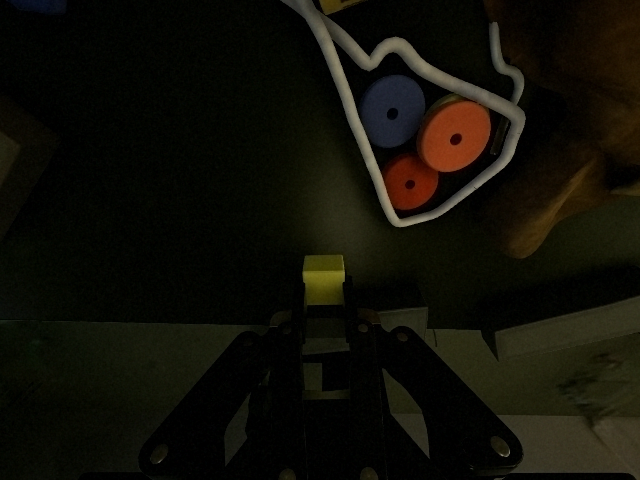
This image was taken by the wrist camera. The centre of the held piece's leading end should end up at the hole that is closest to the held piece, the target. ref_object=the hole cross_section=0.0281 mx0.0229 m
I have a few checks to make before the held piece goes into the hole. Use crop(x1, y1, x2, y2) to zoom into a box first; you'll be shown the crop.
crop(280, 250, 390, 360)
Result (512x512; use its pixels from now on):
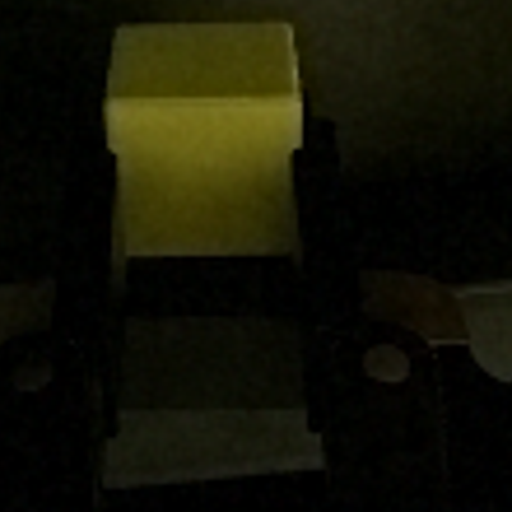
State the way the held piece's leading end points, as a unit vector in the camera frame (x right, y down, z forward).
[0.04, 0.89, 0.44]
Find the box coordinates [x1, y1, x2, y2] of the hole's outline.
[103, 156, 282, 260]
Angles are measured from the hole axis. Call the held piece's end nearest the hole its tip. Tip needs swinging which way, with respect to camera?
Away from the camera.
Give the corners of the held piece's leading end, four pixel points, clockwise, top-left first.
(126, 169), (291, 165), (301, 258), (116, 261)
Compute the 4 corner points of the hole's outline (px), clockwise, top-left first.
(113, 160), (275, 156), (282, 257), (103, 260)
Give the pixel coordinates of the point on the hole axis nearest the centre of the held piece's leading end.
(191, 176)
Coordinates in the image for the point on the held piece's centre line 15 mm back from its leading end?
(205, 131)
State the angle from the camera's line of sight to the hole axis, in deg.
45
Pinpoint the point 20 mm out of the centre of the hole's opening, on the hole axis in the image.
(188, 112)
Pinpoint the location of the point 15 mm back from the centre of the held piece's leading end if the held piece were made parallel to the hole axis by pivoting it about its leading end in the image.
(205, 138)
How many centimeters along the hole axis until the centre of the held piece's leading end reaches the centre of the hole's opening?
0.67 cm
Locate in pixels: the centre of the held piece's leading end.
(208, 211)
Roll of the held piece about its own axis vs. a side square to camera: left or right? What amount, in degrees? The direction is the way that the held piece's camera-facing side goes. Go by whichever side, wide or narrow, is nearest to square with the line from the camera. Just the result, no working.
2° left
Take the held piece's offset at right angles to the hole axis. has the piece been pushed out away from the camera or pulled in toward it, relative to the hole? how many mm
pulled in toward the camera, 8.0 mm
